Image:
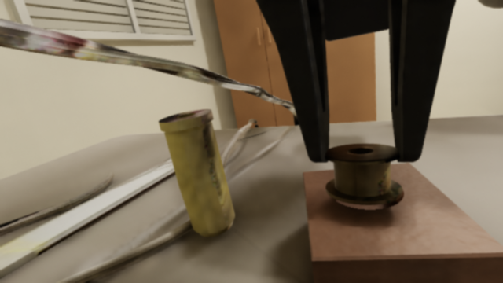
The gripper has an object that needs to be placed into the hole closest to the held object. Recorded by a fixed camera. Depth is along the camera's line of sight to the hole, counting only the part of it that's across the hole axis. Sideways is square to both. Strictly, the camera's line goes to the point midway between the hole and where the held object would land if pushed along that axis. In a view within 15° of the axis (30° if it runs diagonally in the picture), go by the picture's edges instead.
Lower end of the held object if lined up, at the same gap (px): (363, 175)
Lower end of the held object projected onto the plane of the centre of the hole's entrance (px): (362, 205)
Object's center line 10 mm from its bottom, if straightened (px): (360, 158)
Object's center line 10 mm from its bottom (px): (360, 156)

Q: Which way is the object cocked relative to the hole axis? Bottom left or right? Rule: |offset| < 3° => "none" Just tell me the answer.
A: none
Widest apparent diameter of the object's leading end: 77 px
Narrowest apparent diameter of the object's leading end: 27 px
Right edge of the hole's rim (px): (403, 191)

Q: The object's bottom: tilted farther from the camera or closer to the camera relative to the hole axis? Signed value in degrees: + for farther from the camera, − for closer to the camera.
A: -7
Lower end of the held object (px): (362, 189)

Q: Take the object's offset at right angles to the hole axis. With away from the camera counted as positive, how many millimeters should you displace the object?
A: 9.2 mm

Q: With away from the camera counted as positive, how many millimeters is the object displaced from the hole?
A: -9.2 mm
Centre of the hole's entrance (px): (364, 190)
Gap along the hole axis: 5.3 mm
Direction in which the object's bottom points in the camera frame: [0.12, 0.98, 0.18]
